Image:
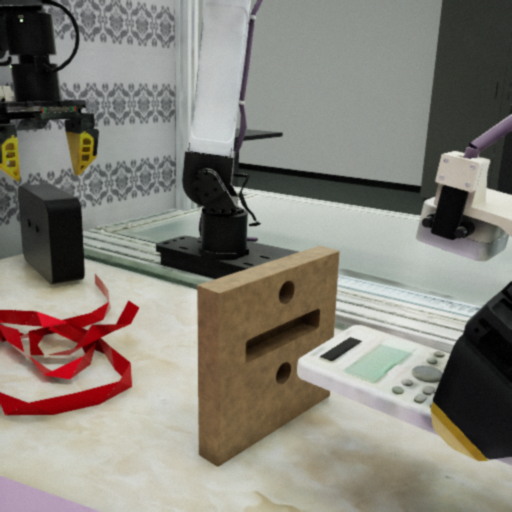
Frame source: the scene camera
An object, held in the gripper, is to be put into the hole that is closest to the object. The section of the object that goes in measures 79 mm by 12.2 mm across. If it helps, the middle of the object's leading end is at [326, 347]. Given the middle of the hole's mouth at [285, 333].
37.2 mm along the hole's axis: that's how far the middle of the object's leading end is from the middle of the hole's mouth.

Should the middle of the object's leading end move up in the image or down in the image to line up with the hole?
Down

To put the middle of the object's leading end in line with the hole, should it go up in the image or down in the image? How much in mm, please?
Down, 1.5 mm

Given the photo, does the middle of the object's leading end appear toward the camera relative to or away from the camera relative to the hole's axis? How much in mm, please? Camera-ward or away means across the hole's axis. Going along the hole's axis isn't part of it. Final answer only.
Toward, 1.6 mm

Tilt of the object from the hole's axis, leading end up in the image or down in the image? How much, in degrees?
Down, 1.2 degrees

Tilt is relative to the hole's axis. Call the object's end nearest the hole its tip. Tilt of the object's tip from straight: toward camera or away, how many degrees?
Toward, 3.1°

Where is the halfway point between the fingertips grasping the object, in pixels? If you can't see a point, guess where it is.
[471, 405]

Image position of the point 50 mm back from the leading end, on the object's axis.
[392, 371]

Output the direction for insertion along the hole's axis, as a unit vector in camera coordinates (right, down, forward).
[-0.74, -0.22, 0.64]

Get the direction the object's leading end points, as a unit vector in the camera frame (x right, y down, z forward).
[-0.77, -0.21, 0.60]

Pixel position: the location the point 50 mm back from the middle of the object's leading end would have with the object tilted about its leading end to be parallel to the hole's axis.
[389, 372]

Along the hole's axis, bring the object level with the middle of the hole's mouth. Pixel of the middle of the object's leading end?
[284, 331]
